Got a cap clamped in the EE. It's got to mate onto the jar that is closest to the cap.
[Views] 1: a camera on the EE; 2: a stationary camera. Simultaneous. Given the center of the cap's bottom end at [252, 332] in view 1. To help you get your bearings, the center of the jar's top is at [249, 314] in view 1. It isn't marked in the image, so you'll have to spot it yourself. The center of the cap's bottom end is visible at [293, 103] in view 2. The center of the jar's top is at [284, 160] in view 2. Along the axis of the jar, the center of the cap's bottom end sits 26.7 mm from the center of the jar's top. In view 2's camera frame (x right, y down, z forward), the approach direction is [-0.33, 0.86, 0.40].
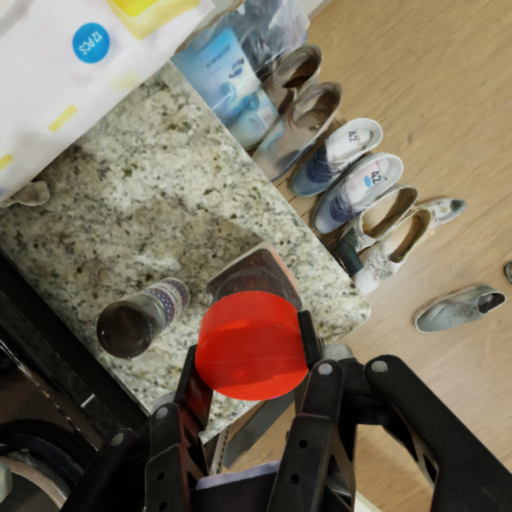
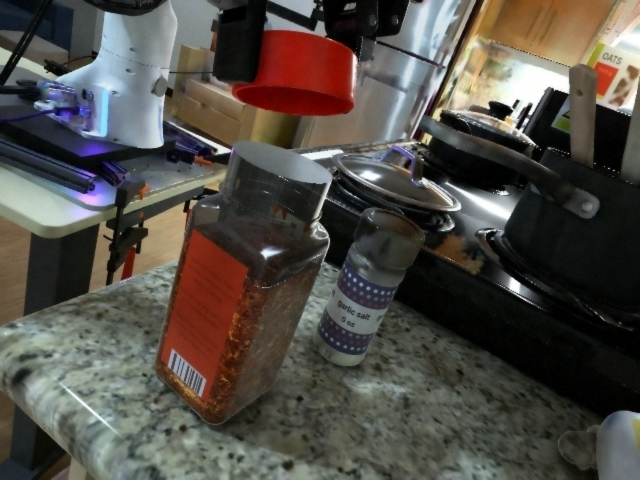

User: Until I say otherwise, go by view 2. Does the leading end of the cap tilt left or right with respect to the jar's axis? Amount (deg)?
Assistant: right, 12°
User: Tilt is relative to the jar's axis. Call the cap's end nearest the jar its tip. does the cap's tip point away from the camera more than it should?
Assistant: no
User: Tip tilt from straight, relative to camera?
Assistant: 19° toward the camera.
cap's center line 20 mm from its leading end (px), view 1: [252, 361]
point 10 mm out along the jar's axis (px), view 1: [248, 319]
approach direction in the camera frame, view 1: [0.06, -0.12, 0.99]
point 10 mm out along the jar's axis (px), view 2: [290, 141]
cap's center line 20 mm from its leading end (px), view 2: [297, 58]
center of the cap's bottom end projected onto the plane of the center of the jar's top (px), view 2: [276, 158]
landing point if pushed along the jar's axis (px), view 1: [255, 316]
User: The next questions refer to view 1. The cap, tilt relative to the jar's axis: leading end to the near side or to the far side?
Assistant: near side
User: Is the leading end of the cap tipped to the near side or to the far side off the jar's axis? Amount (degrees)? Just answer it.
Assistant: near side, 21°
